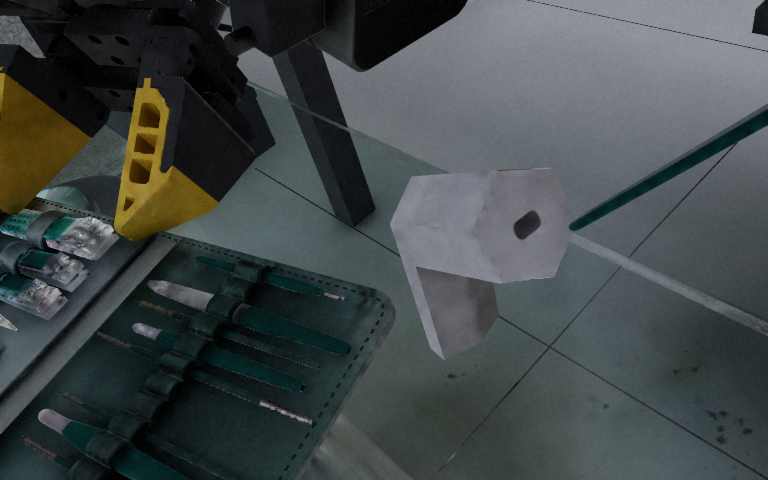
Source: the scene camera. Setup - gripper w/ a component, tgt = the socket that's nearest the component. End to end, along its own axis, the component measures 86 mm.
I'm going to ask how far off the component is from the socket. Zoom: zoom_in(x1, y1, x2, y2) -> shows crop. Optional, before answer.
zoom_in(460, 110, 700, 350)
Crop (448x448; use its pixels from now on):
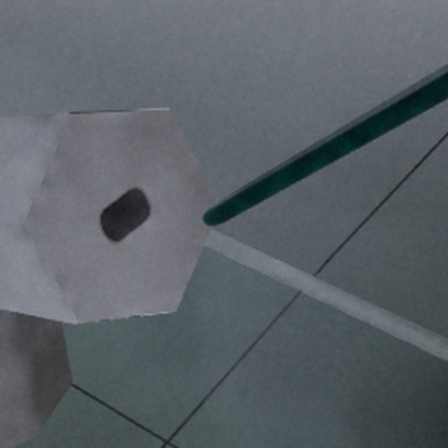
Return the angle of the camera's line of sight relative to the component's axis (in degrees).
45.1°
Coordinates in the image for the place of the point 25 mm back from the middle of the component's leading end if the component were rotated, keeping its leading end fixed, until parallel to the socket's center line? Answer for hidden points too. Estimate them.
(397, 229)
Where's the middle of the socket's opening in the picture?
(125, 214)
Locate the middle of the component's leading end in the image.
(209, 219)
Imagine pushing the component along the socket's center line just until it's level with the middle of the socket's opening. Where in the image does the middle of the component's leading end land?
(126, 214)
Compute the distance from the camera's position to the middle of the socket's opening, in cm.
14.7 cm
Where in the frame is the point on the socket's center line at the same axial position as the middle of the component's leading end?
(207, 219)
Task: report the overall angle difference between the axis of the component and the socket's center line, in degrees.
23.6°
